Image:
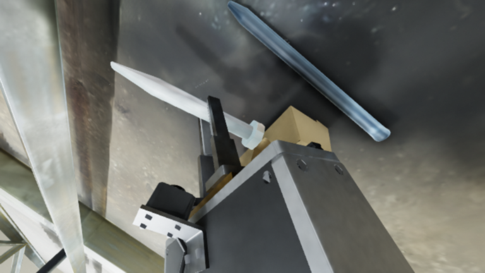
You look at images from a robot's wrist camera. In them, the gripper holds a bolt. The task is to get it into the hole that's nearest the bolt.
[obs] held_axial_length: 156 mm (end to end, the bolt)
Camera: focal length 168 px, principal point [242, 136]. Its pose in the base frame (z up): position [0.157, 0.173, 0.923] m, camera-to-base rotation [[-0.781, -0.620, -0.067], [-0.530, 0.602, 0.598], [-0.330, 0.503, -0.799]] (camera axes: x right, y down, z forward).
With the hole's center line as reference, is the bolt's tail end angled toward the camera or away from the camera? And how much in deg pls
toward, 0.8°
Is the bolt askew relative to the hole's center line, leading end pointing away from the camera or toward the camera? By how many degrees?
away, 0.8°
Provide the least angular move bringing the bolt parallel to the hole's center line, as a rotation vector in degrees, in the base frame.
[0, 1, 0]
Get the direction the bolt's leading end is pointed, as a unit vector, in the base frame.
[-0.94, -0.01, -0.34]
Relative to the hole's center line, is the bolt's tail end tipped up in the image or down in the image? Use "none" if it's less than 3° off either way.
none
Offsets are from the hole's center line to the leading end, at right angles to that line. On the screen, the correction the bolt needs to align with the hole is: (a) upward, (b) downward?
(b) downward
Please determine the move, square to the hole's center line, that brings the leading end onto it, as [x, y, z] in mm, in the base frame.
[-3.1, 11.7, 9.2]
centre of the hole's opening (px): [260, 152]
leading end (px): [257, 137]
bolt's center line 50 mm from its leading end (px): [219, 118]
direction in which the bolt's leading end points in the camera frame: [0.85, 0.41, 0.33]
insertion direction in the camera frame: [0.85, 0.43, 0.32]
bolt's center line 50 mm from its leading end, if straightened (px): [220, 117]
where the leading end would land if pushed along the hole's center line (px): [265, 141]
